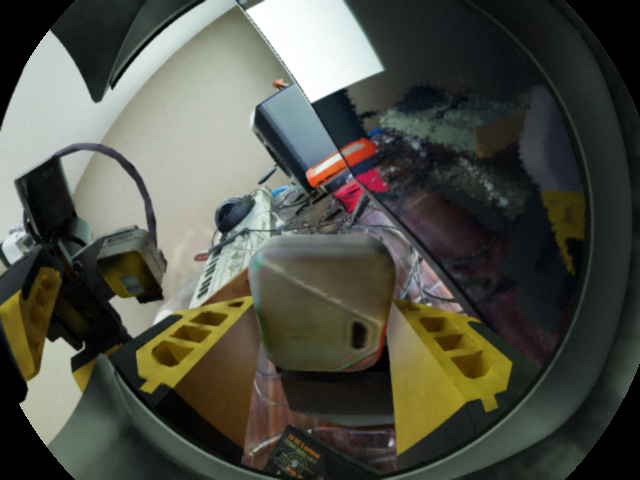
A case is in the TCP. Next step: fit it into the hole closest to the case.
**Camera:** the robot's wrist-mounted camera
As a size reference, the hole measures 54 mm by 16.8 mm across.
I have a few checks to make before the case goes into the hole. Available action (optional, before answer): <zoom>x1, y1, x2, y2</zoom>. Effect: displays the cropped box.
<zoom>110, 100, 490, 480</zoom>
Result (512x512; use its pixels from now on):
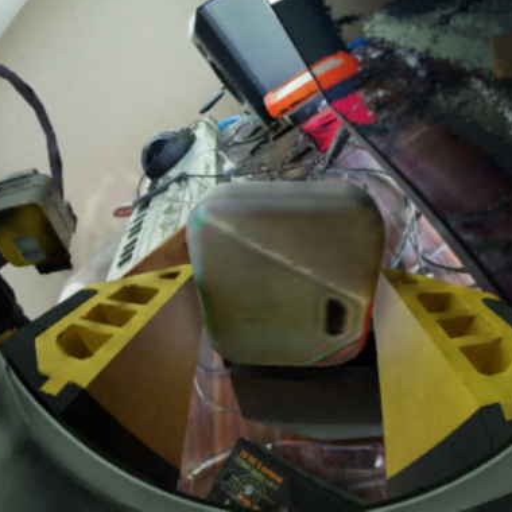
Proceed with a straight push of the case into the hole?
Not yet. Swing the case's tail end 3° to the right and 7° nearer to the camera, pivoting on its leading end. Roll it 3° clockwise, as seen from its tail end. Shift the case 30.0 mm to the right and 12.1 mm further from the camera. Then slide it straight in.
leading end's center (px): x=286, y=352
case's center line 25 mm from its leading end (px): x=286, y=304
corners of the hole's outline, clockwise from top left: x=301, y=328, x=428, y=329, x=436, y=362, x=298, y=364
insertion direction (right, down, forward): [-0.01, 0.86, 0.50]
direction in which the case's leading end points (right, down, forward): [0.01, 0.93, 0.38]
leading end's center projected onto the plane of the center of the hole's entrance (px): x=286, y=358
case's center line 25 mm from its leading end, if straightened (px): x=288, y=312
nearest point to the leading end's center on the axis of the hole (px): x=371, y=341
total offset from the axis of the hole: 32.3 mm
